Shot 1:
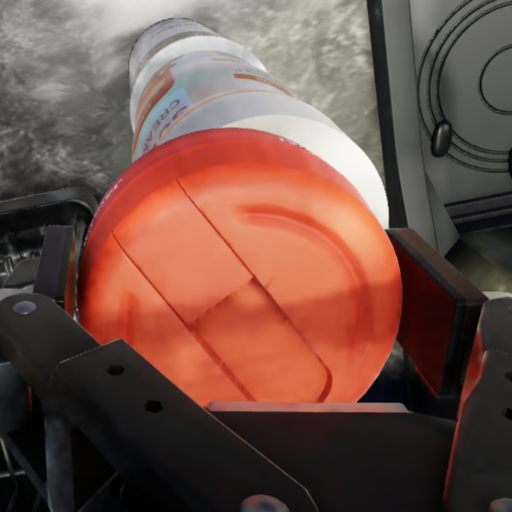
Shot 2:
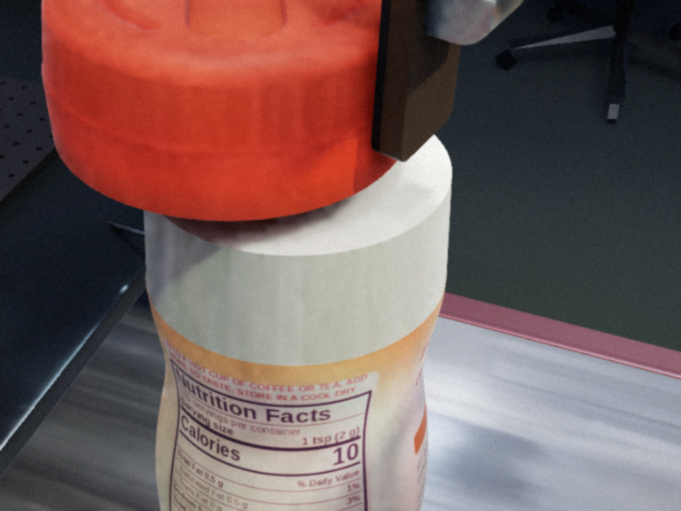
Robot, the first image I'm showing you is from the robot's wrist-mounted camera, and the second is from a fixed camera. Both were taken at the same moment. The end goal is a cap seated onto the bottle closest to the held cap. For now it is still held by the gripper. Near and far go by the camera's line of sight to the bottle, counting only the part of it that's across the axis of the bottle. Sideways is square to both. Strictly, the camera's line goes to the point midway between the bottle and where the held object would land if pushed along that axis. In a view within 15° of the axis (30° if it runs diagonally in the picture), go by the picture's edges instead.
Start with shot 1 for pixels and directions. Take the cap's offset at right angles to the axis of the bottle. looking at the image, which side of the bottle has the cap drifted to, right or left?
left

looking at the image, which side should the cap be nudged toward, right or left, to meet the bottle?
right

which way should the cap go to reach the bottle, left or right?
right
